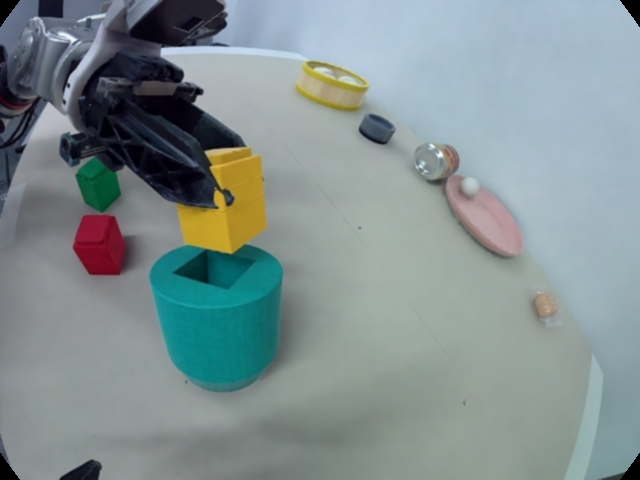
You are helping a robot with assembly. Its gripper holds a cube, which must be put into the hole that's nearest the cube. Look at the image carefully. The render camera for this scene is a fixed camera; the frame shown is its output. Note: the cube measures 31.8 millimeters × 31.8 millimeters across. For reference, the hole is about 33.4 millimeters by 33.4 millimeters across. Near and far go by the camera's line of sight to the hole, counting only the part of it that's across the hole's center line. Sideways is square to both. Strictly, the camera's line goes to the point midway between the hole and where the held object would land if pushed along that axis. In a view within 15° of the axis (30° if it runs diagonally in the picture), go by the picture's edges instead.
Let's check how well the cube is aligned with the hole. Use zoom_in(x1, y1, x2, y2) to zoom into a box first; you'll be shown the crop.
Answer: zoom_in(130, 130, 330, 330)
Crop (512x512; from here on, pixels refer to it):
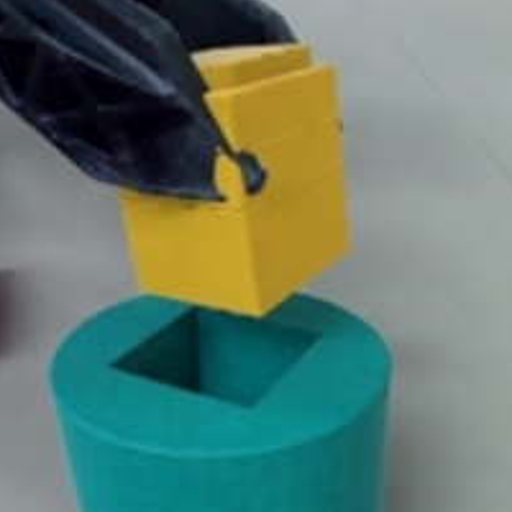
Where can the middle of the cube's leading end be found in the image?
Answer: (245, 269)
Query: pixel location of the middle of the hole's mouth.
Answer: (218, 350)
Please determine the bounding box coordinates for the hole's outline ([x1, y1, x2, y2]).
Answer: [106, 305, 323, 409]
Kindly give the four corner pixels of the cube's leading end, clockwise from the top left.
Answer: (138, 291), (235, 233), (351, 249), (260, 317)
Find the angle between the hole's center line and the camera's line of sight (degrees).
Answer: 62
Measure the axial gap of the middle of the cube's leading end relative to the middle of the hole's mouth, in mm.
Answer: 16
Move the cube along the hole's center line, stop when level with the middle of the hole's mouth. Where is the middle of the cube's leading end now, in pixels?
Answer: (247, 340)
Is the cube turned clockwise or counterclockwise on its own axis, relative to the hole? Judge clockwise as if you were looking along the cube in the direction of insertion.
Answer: Clockwise
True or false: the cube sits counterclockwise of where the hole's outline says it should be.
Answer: False.
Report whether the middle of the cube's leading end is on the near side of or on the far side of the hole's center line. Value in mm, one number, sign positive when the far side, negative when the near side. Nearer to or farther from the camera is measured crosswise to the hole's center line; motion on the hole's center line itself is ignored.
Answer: 4
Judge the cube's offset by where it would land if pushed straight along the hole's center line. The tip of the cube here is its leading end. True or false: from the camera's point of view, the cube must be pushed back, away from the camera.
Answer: False
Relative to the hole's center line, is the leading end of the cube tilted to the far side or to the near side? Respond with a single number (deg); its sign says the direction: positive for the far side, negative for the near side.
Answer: 1
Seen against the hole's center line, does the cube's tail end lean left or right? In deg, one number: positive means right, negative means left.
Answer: -9
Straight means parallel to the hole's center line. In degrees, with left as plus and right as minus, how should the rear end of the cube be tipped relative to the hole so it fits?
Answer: -9°
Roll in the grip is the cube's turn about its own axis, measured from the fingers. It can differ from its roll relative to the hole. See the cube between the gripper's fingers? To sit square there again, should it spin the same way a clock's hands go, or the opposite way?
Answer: It should spin the opposite way to a clock's hands, by 9°.
